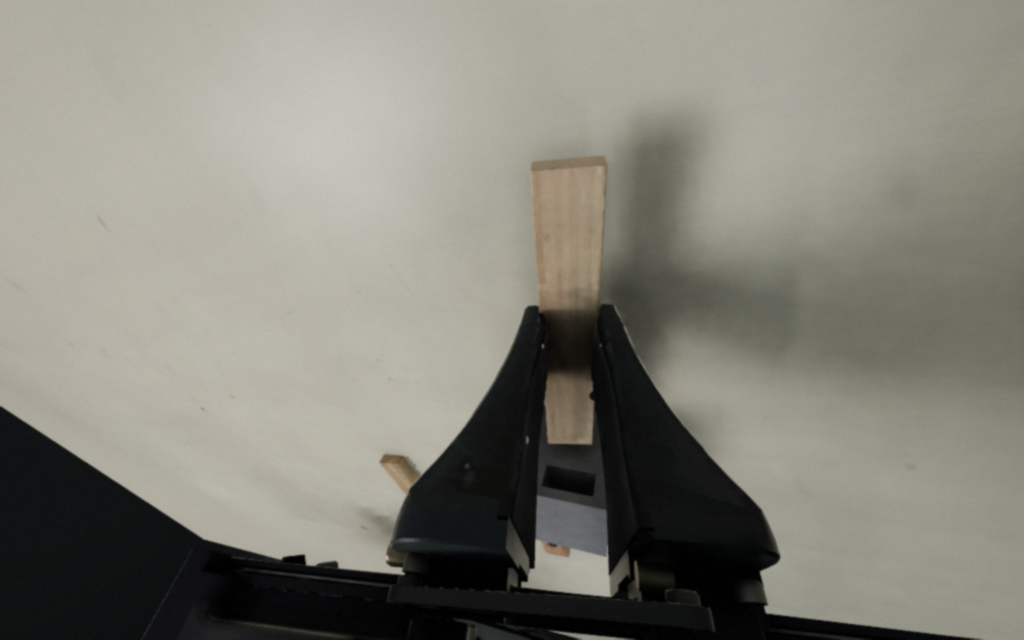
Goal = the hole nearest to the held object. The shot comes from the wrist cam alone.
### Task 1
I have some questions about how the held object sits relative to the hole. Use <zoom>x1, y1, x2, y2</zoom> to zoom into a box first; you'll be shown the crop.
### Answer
<zoom>500, 290, 720, 510</zoom>
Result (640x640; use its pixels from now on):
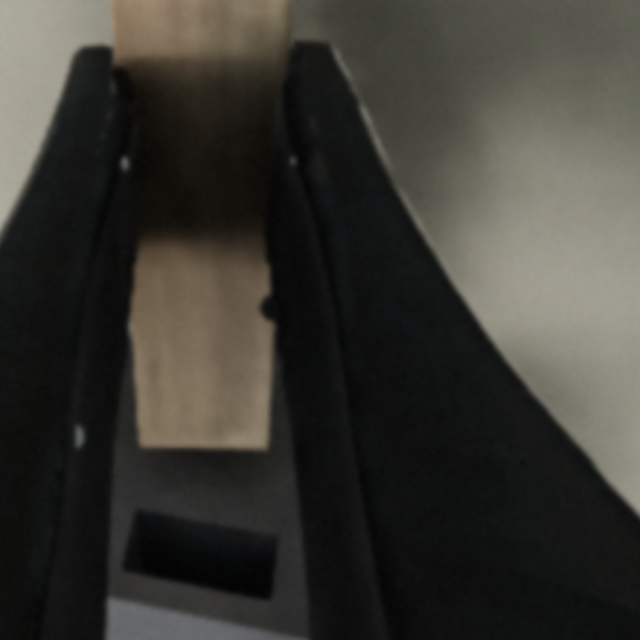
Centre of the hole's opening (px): [200, 553]
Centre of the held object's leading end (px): [203, 427]
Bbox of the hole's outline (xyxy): [121, 508, 278, 601]
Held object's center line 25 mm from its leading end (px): [201, 310]
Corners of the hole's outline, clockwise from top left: [135, 508], [278, 536], [271, 601], [121, 570]
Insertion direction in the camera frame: [0.12, 0.79, 0.60]
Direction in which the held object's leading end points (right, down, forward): [0.10, 0.79, 0.60]
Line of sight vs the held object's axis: 35°
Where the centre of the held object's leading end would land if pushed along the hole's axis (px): [204, 456]
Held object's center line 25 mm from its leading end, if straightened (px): [197, 310]

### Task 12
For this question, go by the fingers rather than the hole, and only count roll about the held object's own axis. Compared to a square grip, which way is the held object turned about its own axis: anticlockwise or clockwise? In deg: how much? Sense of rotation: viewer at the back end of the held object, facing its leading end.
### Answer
1° anticlockwise

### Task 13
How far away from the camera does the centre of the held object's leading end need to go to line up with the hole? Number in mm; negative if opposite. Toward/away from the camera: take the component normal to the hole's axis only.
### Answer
-14.9

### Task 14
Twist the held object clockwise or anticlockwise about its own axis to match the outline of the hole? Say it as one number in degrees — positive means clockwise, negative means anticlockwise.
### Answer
11

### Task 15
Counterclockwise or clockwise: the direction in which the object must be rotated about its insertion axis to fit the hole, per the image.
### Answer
clockwise

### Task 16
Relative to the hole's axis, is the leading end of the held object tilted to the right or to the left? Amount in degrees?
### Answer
1° left

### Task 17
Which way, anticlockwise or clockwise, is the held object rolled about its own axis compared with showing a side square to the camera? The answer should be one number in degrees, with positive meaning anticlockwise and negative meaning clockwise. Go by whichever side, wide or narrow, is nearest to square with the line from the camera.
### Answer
1
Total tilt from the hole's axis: 1°
